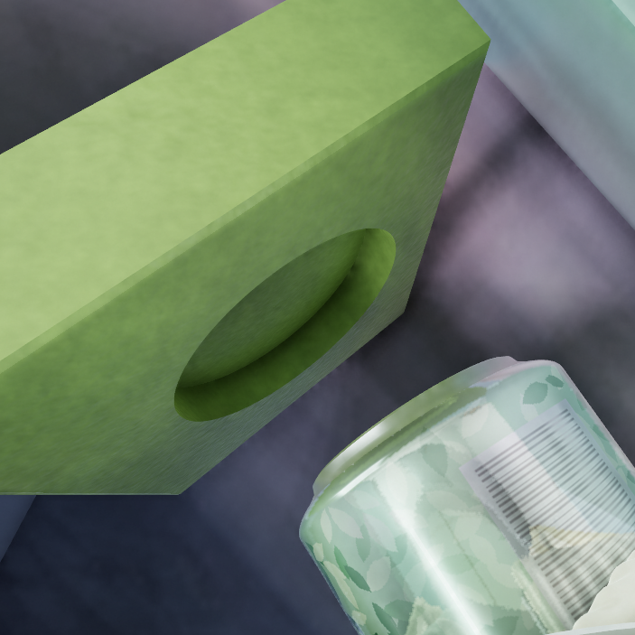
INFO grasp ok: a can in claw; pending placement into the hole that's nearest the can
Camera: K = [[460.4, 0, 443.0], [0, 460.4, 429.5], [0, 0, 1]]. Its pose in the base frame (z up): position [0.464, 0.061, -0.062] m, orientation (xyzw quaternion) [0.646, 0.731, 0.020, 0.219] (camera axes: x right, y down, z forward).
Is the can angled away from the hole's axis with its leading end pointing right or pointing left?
right
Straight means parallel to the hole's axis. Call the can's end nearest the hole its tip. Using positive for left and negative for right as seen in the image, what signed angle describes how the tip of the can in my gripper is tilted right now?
-9°
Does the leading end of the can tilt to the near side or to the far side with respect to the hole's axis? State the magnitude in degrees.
far side, 8°
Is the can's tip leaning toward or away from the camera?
It's leaning away from the camera.
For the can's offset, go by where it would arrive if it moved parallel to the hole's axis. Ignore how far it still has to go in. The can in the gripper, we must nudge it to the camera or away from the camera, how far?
Away from the camera, 16.0 mm.
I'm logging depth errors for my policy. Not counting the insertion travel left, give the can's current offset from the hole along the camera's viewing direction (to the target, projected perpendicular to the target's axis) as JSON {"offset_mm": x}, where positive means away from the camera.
{"offset_mm": -16.0}
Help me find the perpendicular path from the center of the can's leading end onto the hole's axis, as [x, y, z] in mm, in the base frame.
[9.7, -8.6, -11.1]
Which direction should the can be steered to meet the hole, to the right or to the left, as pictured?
It should be steered to the left.
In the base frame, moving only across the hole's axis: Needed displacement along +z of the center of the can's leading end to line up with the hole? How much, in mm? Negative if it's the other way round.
-11.1
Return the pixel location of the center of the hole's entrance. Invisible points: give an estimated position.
(297, 332)
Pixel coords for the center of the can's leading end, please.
(414, 424)
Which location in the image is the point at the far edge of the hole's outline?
(322, 356)
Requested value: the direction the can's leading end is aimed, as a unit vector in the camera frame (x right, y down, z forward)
[-0.55, -0.83, 0.11]
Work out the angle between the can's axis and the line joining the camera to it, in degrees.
81°
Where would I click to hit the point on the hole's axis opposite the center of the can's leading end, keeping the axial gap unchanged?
(396, 441)
